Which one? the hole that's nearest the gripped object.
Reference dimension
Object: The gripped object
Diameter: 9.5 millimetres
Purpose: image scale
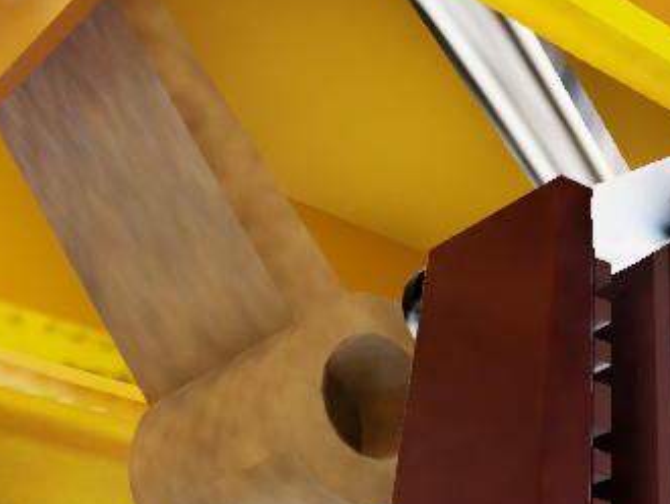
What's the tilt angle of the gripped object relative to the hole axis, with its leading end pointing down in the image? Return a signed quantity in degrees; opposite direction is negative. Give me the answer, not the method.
-0.8

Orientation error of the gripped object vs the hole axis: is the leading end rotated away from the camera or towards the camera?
Away

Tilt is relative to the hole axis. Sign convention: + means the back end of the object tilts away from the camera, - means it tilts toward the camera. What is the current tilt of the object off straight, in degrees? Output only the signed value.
-3.8

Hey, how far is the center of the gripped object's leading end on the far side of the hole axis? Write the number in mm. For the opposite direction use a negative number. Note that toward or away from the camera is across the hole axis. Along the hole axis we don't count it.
+3.3

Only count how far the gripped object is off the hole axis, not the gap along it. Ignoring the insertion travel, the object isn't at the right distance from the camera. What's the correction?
Bring it closer to the camera.

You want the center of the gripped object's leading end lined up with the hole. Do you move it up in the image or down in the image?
Down

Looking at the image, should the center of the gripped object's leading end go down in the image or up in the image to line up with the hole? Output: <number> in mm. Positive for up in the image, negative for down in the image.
-5.5
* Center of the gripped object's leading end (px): (438,310)
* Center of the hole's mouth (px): (376,394)
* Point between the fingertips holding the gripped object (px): (560,250)
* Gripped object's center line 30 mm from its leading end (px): (620,221)
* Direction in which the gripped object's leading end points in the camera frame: [-0.63, 0.39, 0.67]
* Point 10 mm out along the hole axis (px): (429,370)
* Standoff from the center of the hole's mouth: 11.8 mm
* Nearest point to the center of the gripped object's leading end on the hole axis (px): (439,365)
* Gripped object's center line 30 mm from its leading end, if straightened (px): (630,211)
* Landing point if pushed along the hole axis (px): (376,341)
